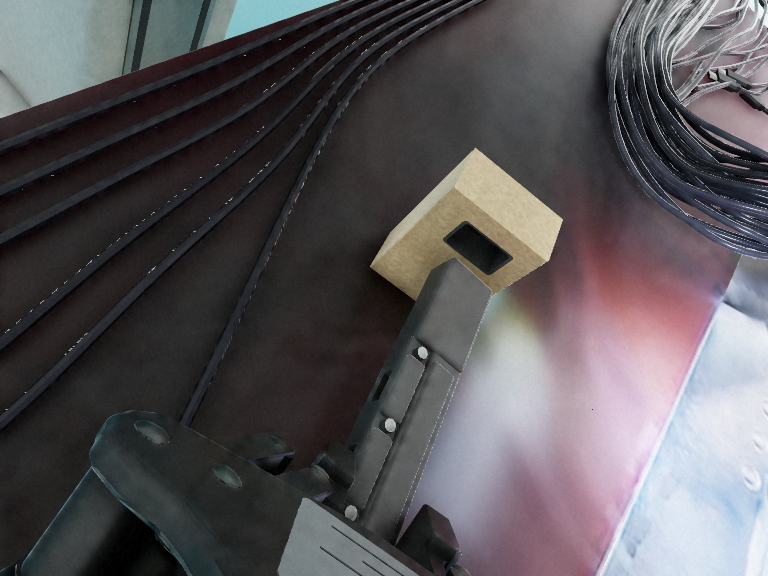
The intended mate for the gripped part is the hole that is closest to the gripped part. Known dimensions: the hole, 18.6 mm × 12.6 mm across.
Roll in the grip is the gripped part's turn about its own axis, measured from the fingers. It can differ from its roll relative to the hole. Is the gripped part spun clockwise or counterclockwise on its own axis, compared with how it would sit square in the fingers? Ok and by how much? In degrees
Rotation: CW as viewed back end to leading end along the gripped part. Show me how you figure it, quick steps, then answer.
Across its leading end, its midline runs from (442, 261) to (482, 297)
Square in the fingers, that would run from (438, 264) to (486, 294)
So it's rolled about 15° clockwise
Final answer: Clockwise, 15 degrees
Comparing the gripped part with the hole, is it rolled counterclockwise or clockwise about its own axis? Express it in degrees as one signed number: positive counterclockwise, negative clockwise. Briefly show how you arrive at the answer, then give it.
Across its leading end, its midline runs from (442, 261) to (482, 297)
Matched to the hole, that would run from (440, 262) to (484, 295)
So it's rolled about 7° clockwise
Final answer: -7
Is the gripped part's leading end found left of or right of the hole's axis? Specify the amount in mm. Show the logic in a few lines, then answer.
Leading end at (462, 279), hole at (477, 248)
Gap along the axis ≈ 15.3 mm
Pushed straight in, it lands at (477, 247)
Its miss has a component of 0.8 px left
Scale that way ≈ 3.03 px/mm
Offset = 0.8 / 3.03 = 0.3 mm
Final answer: Left, 0.3 mm
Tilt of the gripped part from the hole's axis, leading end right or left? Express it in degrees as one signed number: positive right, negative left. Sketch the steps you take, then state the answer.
Leading end at (462, 279)
50 mm back along its center line: (405, 410)
If it were straight, that would be at (402, 410)
The difference has a component of 2.4 px right
At about 3.79 px/mm, that's 2.4 / 3.79 = 0.6 mm
Its back end leans asin(0.6 / 50) = 1° that way, so its leading end points left
Final answer: -1
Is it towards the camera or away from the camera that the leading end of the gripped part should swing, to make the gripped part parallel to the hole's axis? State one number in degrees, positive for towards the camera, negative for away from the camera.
+1
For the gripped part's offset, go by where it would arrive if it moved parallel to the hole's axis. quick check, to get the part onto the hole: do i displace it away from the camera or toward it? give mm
away from the camera, 0.8 mm
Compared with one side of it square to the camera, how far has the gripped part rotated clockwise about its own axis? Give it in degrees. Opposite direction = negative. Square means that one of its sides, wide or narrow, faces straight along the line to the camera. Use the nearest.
+28
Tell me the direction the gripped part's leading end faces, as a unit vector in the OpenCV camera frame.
[0.38, -0.70, 0.60]
